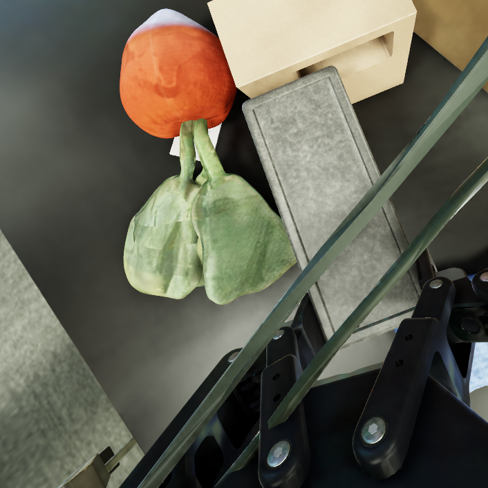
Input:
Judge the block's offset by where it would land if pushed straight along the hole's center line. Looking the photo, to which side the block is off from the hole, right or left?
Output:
Left

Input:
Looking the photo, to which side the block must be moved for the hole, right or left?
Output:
Right

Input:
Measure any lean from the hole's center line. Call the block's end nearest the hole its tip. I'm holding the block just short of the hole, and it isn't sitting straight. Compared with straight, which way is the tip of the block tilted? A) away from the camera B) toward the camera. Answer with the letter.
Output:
B

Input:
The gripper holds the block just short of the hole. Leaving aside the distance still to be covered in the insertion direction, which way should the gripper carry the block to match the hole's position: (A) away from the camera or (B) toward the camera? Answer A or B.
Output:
B

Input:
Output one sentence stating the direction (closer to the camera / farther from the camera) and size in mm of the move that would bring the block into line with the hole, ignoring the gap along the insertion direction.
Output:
Move it 3 mm closer to the camera.
